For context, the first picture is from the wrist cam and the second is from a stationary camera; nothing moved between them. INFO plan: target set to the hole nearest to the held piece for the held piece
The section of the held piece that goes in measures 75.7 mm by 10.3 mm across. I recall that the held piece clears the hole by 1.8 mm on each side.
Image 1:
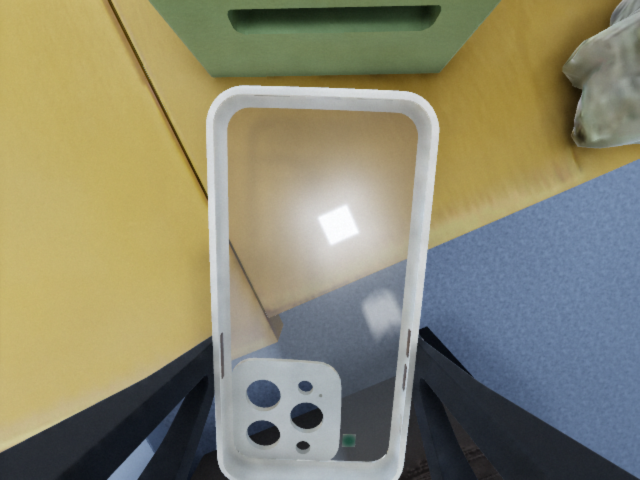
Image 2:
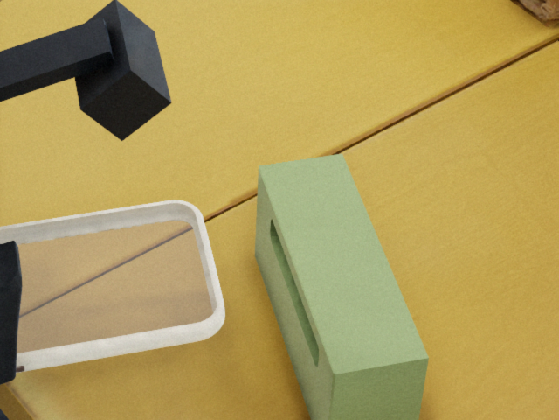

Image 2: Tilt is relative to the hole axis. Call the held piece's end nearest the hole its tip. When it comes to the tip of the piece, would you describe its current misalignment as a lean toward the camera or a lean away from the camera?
Toward
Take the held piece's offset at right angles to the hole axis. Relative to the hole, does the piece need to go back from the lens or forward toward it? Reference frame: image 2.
Back from the lens, 12.2 mm.
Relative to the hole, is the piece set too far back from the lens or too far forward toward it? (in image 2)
Too far forward toward the lens, 12.2 mm.
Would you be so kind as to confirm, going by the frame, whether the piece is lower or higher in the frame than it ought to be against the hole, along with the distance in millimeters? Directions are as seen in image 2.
Higher, 17.0 mm
